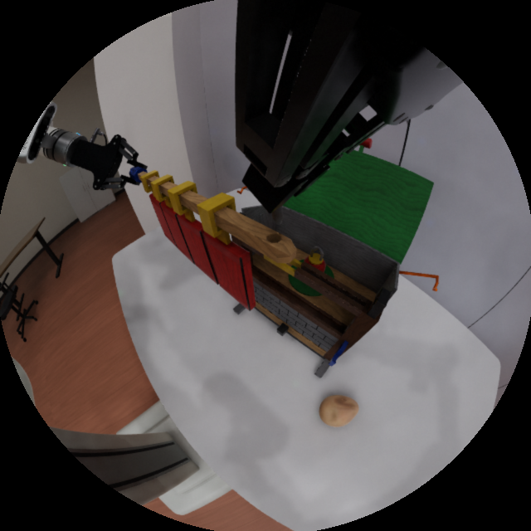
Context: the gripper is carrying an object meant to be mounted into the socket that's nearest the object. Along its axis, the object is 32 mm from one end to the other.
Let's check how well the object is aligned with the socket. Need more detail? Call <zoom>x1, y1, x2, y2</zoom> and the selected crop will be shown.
<zoom>220, 180, 320, 280</zoom>
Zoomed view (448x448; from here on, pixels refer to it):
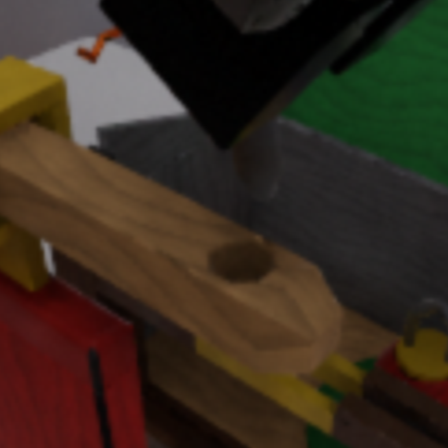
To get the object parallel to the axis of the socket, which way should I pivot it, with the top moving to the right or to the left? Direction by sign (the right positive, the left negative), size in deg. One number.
8
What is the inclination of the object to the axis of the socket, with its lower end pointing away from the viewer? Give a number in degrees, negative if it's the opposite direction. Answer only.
-3
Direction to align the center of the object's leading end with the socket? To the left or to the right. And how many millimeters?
Left, 2 mm
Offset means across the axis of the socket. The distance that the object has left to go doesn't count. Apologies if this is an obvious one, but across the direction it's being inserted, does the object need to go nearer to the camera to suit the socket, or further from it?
nearer
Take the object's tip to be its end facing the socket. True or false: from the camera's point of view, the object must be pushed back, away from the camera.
False
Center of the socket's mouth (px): (241, 260)
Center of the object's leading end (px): (263, 197)
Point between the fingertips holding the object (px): (241, 35)
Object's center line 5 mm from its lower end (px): (257, 156)
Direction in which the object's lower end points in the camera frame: [0.17, 0.71, 0.69]
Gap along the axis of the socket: 1 mm
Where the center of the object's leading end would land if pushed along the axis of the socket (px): (263, 207)
